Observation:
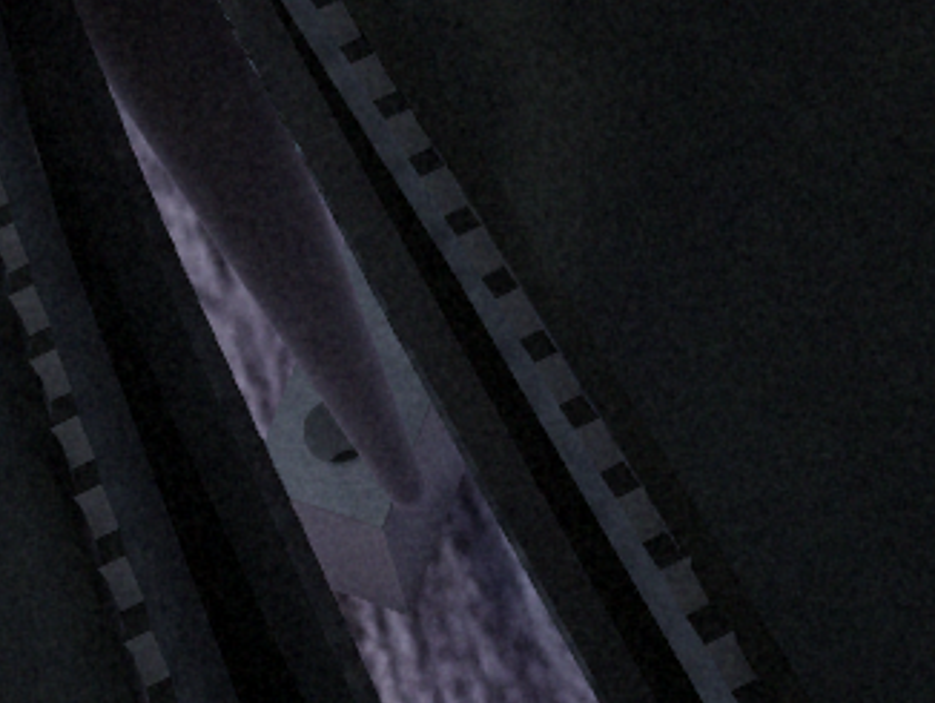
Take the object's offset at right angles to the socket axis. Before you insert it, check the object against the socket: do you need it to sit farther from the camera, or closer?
Farther

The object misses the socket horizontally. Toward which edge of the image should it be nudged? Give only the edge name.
left

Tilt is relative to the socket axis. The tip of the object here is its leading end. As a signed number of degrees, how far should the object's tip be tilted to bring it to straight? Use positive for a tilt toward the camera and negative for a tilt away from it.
+9°
